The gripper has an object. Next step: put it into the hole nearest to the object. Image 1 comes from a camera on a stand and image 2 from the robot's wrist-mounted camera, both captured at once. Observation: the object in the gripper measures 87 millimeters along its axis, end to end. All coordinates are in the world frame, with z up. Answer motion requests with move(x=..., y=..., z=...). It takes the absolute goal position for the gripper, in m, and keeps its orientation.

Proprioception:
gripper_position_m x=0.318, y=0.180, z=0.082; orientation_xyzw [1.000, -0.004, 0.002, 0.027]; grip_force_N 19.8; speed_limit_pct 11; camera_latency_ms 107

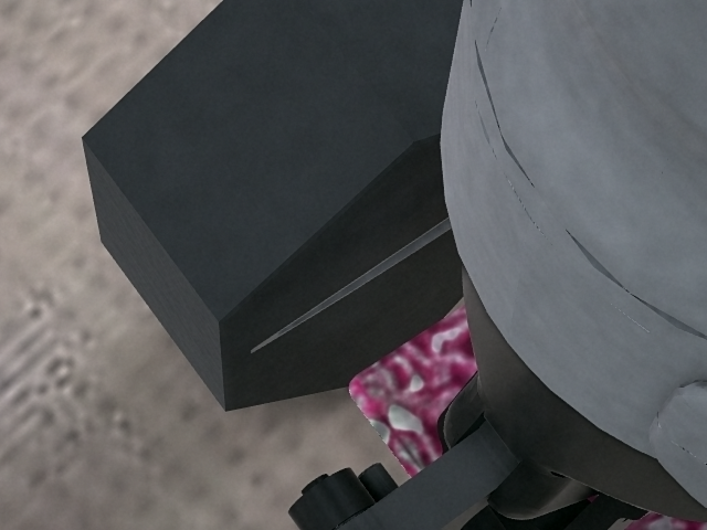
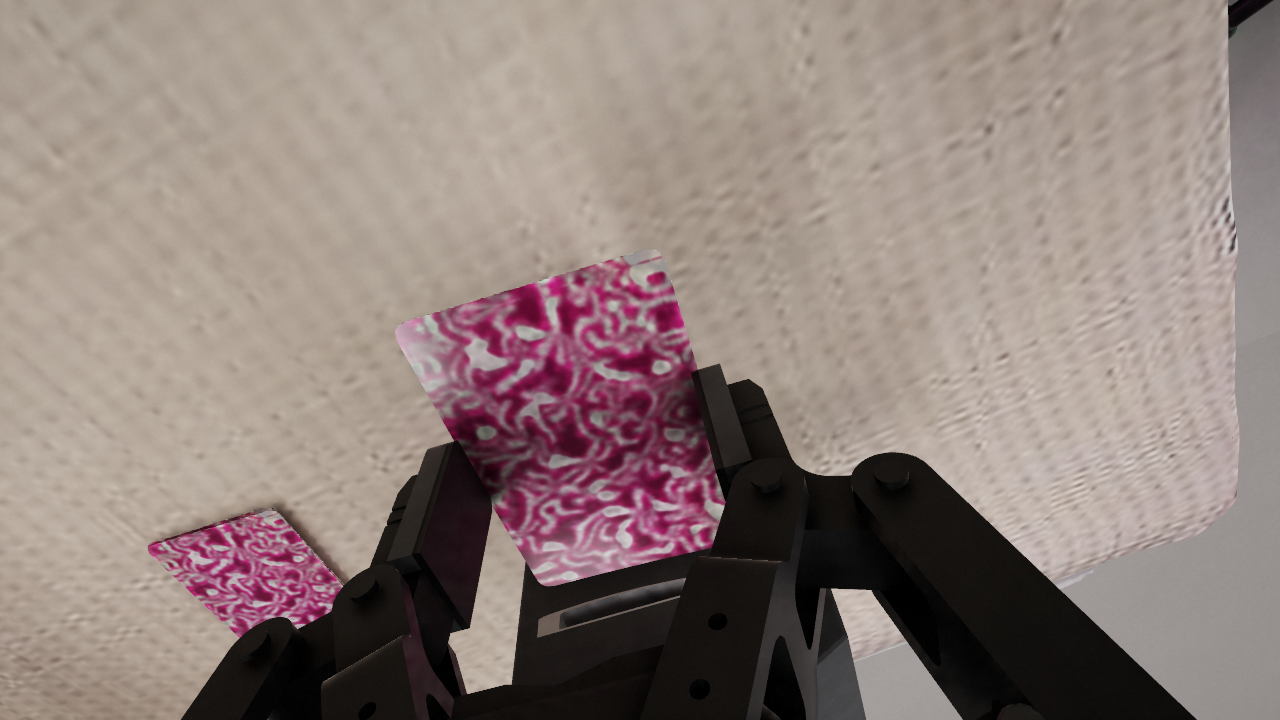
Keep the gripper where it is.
move(x=0.318, y=0.180, z=0.082)
